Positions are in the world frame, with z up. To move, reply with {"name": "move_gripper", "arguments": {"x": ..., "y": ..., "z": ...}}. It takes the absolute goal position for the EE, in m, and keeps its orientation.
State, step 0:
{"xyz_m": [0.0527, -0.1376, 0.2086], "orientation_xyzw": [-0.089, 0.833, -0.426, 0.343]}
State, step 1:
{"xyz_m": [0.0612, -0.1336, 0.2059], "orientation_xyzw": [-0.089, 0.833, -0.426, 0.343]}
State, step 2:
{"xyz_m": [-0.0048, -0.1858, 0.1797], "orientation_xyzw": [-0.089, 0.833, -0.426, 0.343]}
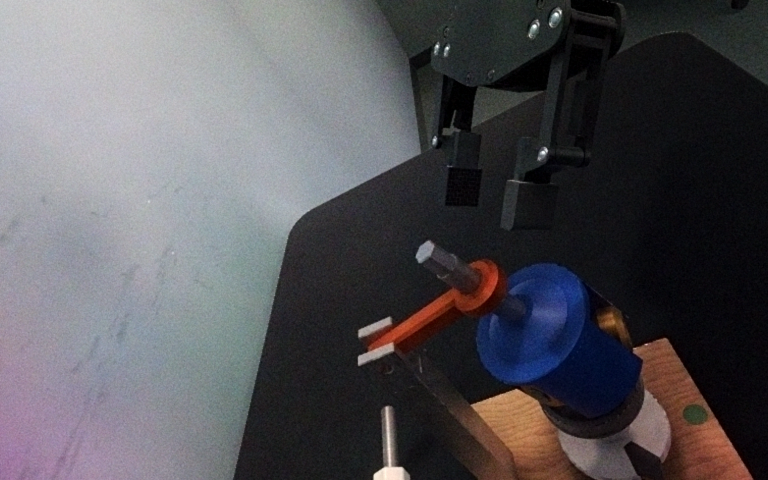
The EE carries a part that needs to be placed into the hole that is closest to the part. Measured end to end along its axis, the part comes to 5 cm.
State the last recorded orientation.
[-0.089, 0.833, -0.426, 0.343]
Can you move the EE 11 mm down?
{"name": "move_gripper", "arguments": {"x": -0.0048, "y": -0.1858, "z": 0.1687}}
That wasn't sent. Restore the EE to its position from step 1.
{"name": "move_gripper", "arguments": {"x": 0.0612, "y": -0.1336, "z": 0.2059}}
